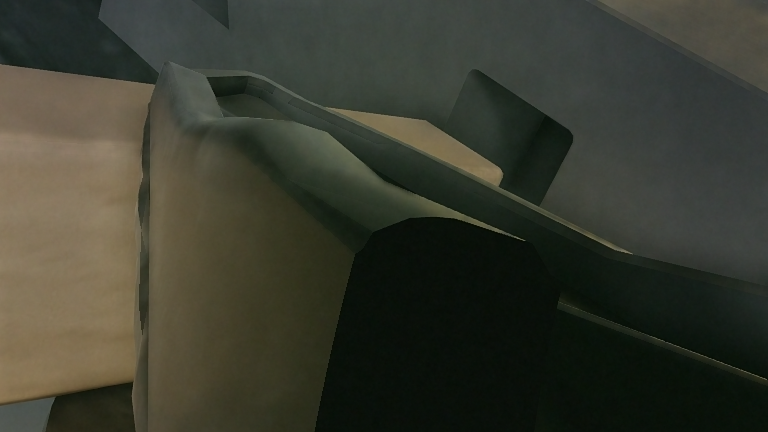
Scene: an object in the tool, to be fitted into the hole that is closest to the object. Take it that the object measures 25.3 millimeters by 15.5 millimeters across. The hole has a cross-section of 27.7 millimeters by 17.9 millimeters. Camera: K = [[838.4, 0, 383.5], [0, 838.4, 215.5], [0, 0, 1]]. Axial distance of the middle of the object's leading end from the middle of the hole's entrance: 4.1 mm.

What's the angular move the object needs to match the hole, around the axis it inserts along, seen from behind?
4 degrees clockwise
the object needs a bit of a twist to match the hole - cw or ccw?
cw
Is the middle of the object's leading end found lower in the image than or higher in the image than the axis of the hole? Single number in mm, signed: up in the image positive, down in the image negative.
-3.6
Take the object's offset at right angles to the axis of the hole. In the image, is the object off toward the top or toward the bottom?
Bottom
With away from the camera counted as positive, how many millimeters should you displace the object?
-6.4 mm
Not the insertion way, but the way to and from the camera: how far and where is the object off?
6.4 mm too far from the camera
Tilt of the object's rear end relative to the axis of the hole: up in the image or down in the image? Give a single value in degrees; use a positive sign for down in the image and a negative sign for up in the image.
-7
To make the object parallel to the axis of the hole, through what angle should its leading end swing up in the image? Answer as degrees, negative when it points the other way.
7
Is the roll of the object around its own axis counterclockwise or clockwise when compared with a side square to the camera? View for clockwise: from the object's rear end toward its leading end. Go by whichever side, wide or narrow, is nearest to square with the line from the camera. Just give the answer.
clockwise
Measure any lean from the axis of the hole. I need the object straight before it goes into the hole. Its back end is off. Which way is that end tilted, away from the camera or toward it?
Toward the camera.
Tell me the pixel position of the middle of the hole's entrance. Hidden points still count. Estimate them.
(478, 190)
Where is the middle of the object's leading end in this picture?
(428, 227)
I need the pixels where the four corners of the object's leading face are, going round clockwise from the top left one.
(425, 117), (509, 171), (431, 336), (358, 274)
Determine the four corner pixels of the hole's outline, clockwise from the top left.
(471, 65), (576, 134), (484, 310), (397, 235)
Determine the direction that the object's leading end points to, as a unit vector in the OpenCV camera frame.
[0.67, 0.00, 0.74]
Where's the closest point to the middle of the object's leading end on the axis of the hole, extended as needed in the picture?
(460, 193)
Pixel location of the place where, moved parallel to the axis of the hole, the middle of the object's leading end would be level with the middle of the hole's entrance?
(446, 223)
